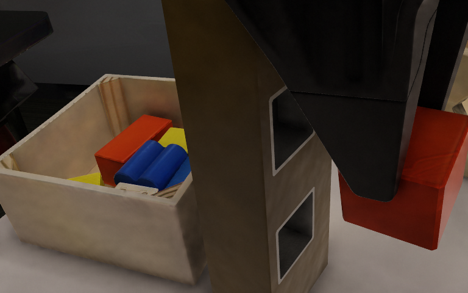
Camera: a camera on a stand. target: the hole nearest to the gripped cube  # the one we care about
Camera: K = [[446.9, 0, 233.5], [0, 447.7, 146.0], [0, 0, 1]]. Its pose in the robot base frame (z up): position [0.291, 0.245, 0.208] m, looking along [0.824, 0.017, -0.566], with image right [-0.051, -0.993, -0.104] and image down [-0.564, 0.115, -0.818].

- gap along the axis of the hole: 32.3 mm
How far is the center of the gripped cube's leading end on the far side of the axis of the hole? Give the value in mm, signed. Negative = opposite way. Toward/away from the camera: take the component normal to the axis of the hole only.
-15.5
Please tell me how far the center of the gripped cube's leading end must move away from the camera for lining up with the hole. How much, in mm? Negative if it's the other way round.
15.5
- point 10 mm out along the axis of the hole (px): (318, 124)
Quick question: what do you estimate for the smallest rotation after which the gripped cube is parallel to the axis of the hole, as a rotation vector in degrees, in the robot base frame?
[1, -1, 0]
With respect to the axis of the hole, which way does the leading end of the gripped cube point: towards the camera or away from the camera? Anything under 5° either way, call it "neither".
neither
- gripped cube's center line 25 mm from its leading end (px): (440, 180)
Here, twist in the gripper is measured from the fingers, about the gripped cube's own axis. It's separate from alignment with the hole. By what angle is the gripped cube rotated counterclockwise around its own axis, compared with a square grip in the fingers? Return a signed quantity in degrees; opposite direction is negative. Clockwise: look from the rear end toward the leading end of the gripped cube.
17
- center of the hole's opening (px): (294, 118)
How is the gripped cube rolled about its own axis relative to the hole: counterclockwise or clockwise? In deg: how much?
counterclockwise, 12°
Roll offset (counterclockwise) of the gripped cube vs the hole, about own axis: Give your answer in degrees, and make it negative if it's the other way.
12
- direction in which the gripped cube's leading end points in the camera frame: [-0.81, -0.23, 0.54]
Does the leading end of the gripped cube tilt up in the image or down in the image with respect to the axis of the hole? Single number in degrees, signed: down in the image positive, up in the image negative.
2
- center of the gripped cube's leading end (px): (357, 159)
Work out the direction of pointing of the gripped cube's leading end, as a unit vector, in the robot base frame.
[0.62, 0.79, -0.03]
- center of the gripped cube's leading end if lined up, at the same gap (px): (377, 139)
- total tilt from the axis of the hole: 2°
